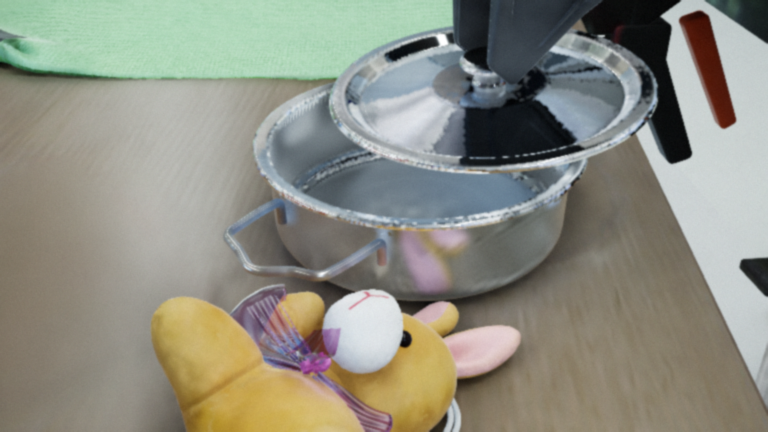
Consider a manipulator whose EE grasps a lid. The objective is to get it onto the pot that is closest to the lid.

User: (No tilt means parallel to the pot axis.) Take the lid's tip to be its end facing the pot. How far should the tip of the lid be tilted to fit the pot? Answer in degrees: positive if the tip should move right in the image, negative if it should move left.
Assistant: -4°
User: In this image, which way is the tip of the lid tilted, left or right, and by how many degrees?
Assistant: Right, 4 degrees
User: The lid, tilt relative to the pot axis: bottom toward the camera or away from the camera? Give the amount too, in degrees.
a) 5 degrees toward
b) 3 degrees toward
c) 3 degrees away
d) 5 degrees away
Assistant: c
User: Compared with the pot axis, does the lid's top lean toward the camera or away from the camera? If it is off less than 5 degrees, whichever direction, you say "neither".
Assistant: neither
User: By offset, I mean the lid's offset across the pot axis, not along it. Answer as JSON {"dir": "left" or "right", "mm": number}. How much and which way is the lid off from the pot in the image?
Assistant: {"dir": "right", "mm": 21}
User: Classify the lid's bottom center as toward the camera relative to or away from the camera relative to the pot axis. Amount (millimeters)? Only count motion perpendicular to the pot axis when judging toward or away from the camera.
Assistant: away, 15 mm
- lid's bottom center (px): (489, 93)
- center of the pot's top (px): (419, 135)
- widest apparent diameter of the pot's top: 338 px
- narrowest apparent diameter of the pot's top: 155 px
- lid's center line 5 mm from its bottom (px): (489, 79)
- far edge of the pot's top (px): (427, 70)
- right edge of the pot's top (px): (589, 140)
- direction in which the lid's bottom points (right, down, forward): [0.09, 0.82, 0.57]
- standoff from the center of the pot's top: 7 mm
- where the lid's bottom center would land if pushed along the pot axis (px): (488, 115)
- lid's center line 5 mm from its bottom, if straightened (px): (490, 78)
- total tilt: 5 degrees
